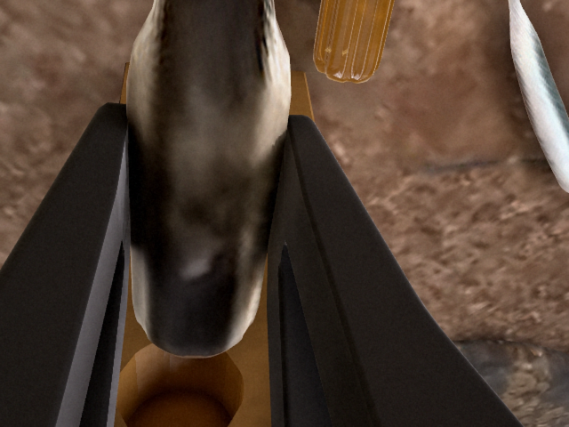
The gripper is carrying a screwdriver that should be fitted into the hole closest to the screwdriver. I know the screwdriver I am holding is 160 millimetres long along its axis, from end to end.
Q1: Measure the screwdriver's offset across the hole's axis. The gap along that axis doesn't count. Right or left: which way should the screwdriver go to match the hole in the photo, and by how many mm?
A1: Left, 2.2 mm
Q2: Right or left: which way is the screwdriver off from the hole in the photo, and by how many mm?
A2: Right, 2.2 mm
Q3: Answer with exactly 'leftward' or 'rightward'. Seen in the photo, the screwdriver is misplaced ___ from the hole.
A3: rightward
